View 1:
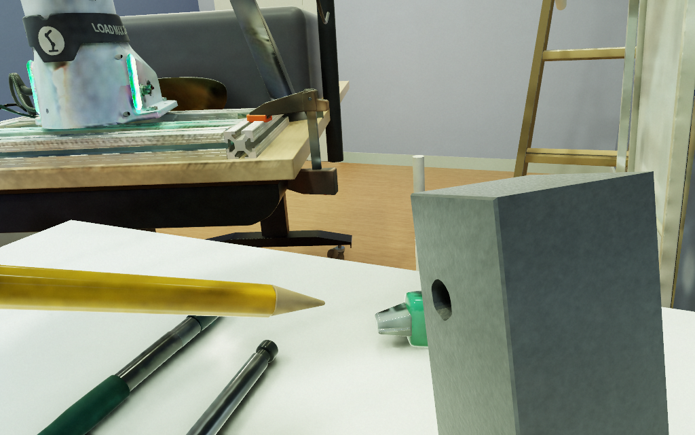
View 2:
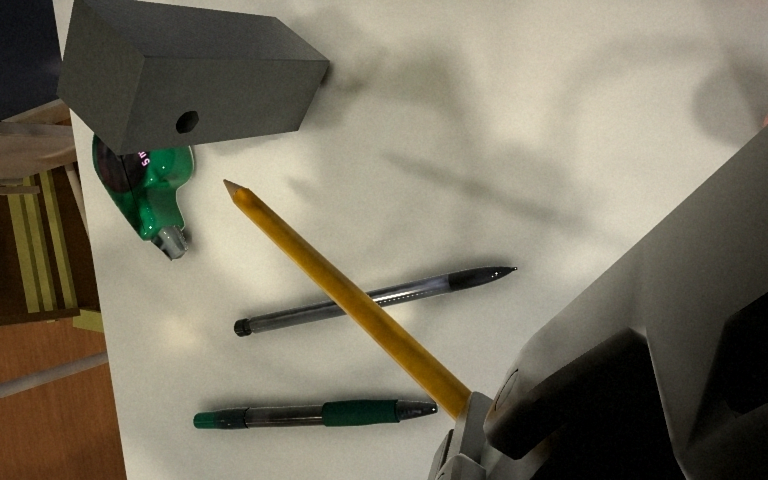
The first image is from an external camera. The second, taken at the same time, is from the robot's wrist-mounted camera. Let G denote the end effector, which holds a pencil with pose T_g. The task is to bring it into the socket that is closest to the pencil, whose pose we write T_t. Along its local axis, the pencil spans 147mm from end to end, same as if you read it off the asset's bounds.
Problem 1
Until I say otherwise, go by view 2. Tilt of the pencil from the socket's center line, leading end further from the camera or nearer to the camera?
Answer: Further

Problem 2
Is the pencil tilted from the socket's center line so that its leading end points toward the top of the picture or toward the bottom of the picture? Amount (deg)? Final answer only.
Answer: 1° down

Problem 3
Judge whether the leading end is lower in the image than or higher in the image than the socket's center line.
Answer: Lower
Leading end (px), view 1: (324, 303)
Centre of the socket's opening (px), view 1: (441, 300)
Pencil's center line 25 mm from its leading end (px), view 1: (220, 297)
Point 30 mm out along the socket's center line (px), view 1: (321, 326)
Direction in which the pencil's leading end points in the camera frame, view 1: [0.85, 0.14, 0.51]
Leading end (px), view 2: (223, 180)
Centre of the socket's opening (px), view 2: (187, 122)
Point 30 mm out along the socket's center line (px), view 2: (240, 171)
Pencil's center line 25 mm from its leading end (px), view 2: (257, 211)
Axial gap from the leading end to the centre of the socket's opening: 27.6 mm
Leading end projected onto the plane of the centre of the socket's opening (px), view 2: (175, 134)
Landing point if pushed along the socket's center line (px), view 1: (430, 280)
